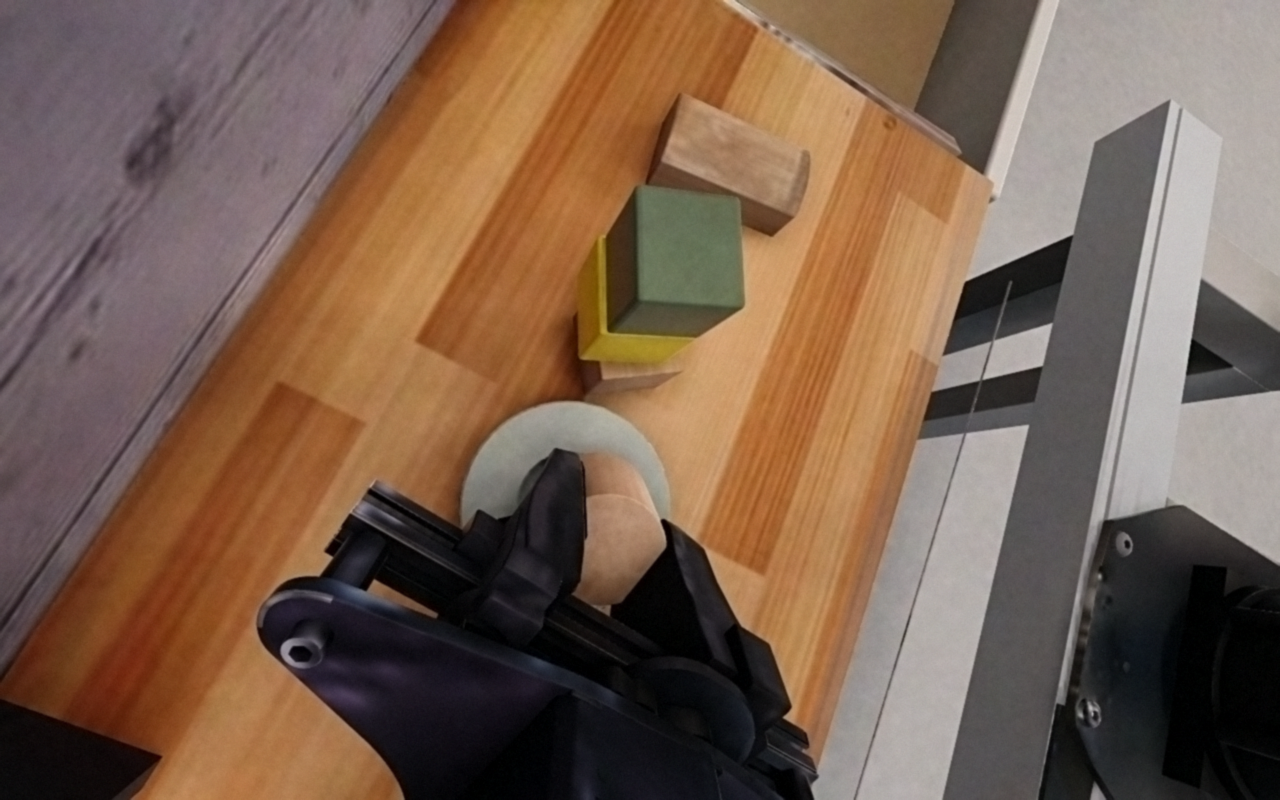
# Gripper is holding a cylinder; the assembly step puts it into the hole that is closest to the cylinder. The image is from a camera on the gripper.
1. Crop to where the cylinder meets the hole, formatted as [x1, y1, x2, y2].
[460, 450, 680, 670]
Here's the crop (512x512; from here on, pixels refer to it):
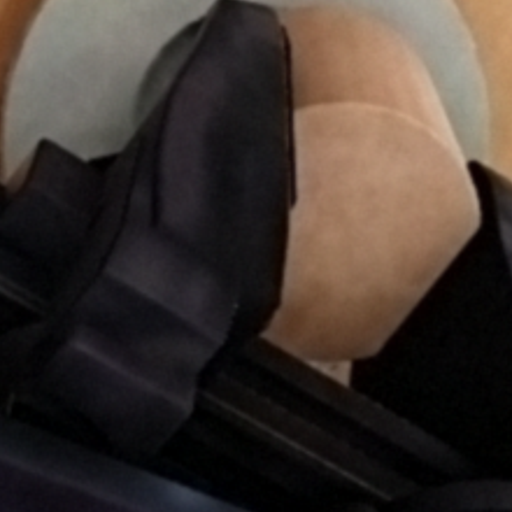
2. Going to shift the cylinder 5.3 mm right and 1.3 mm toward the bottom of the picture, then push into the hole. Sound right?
Not yet. That move goes the wrong way. Tilt the cylinder's tail end 8° right and 25° toward the top of the picture, pivoting on its leading end. Move the cylinder 5.3 mm left and 1.3 mm toward the bottom of the picture. Then push it straight in.
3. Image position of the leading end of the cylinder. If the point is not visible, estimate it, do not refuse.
[317, 117]
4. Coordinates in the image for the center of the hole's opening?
[258, 129]
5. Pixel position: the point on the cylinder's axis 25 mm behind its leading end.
[334, 221]
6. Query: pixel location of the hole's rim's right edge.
[379, 129]
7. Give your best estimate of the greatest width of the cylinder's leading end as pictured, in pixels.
241 px
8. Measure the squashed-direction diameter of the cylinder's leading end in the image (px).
219 px
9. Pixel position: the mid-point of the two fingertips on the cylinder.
[345, 163]
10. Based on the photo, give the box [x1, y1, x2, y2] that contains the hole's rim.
[130, 4, 379, 258]
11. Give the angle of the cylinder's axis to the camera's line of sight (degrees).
25°
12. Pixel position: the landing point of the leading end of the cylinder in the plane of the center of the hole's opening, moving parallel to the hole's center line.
[300, 118]
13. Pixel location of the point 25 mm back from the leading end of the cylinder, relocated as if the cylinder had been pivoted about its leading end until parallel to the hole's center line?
[373, 115]
